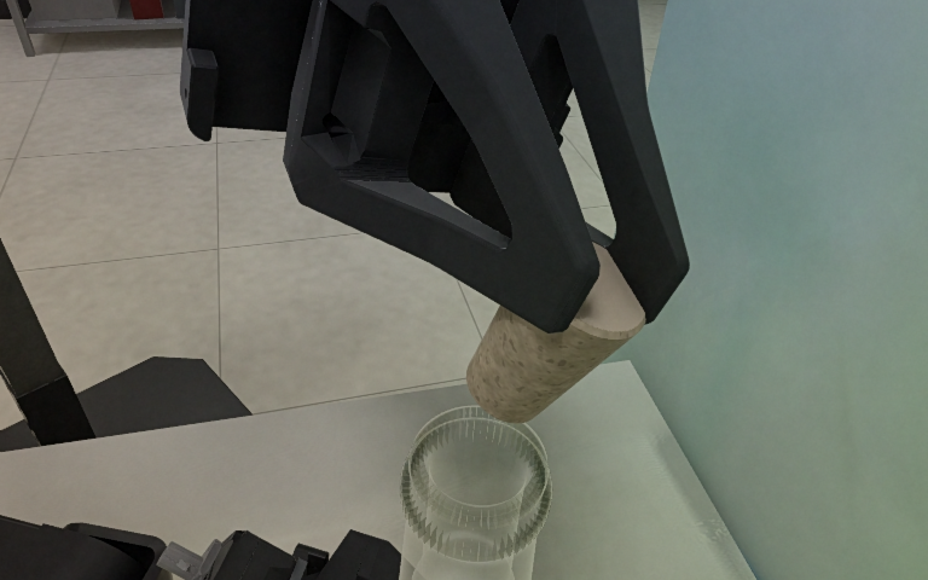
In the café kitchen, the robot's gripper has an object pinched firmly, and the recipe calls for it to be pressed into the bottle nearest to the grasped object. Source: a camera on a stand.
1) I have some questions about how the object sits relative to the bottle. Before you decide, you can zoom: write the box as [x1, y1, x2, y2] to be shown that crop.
[320, 260, 640, 580]
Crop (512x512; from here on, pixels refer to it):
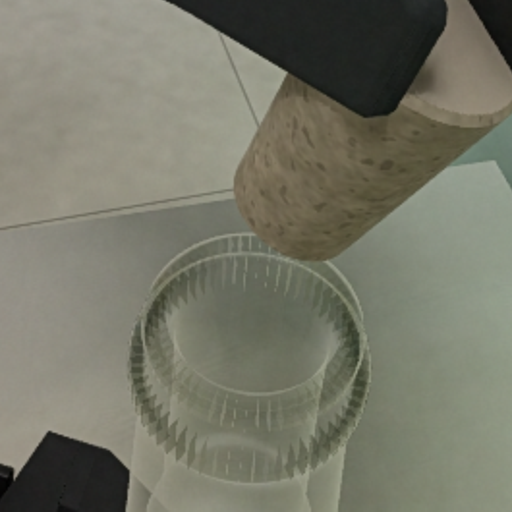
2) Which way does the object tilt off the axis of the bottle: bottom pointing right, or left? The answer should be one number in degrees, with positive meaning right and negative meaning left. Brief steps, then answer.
Bottom at [292, 205]
10 mm back along its center line: [329, 160]
If it were straight, that would be at [300, 149]
The difference has a component of 30.3 px right
At about 8.48 px/mm, that's 30.3 / 8.48 = 3.6 mm
Its back end leans asin(3.6 / 10) = 21° that way, so its bottom points left
Answer: -21
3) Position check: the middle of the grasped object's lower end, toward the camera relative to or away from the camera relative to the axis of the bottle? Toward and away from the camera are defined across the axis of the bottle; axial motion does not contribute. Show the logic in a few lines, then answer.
Bottom at [292, 205], bottle at [254, 313]
Gap along the axis ≈ 11.8 mm
Pushed straight in, it lands at [283, 266]
Its miss has a component of 50.5 px away from the camera
Scale that way ≈ 6.28 px/mm
Offset = 50.5 / 6.28 = 8.0 mm
Answer: Away
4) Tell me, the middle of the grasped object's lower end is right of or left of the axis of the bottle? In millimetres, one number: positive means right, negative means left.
2.9
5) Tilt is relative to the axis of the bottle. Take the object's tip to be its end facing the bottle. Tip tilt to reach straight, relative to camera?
3° toward the camera.
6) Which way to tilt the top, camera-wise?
Away from the camera.
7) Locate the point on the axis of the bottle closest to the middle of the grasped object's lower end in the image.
[262, 252]
